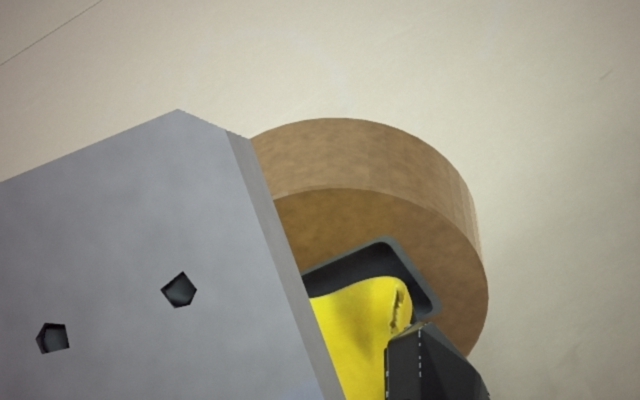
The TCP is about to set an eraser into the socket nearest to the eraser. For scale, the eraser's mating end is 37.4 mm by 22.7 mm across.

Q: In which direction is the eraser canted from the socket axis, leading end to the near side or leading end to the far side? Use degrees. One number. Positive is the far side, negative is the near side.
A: 3
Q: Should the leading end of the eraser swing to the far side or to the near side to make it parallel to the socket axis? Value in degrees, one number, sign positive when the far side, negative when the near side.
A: -3
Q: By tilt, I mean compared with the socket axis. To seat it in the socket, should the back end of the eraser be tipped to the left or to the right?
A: left
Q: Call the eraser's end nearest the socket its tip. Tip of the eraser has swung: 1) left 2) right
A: 1
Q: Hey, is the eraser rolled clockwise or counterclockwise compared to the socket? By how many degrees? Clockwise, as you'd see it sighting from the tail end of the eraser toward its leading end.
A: 12° clockwise
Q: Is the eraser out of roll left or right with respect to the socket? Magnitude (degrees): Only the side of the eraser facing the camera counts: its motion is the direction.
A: 12° right
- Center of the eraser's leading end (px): (336, 325)
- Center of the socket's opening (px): (335, 307)
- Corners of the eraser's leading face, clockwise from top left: (253, 306), (390, 268), (417, 343), (284, 380)
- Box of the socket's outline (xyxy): [234, 237, 436, 374]
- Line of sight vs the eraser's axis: 38°
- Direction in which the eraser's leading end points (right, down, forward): [-0.06, -0.56, 0.82]
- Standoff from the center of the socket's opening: 6 mm
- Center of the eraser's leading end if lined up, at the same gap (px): (336, 325)
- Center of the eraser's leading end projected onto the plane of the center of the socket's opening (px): (335, 307)
